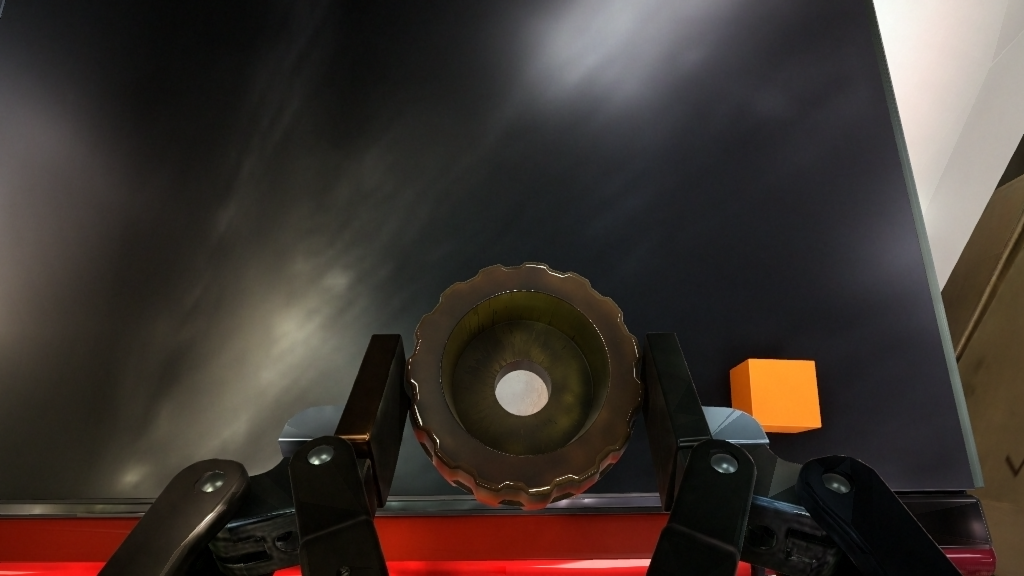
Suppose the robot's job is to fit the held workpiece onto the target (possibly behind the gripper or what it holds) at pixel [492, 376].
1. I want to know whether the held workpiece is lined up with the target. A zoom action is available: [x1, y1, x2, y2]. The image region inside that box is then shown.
[330, 196, 710, 576]
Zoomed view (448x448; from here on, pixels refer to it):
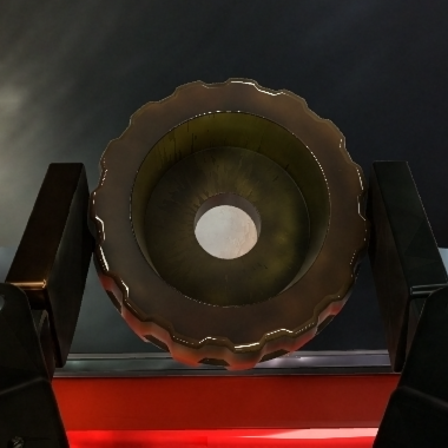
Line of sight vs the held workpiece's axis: 12 deg
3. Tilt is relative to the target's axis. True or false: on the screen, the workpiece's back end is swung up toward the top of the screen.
True
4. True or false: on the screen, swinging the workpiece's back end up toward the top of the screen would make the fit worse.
True
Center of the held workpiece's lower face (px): (225, 236)
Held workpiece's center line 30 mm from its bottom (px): (230, 205)
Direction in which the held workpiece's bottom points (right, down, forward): [-0.02, 0.38, 0.93]
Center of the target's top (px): (190, 213)
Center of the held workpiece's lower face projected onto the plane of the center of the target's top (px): (225, 240)
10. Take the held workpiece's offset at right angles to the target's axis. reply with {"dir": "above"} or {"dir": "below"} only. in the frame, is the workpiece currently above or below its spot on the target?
{"dir": "below"}
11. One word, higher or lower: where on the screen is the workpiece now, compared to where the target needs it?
lower
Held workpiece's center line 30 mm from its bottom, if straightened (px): (226, 219)
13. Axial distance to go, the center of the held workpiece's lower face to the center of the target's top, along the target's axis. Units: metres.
Unclear when looking along the axis: probably 0.0000 to 0.0130 m. A side view would help.
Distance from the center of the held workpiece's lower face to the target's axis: 0.0113 m
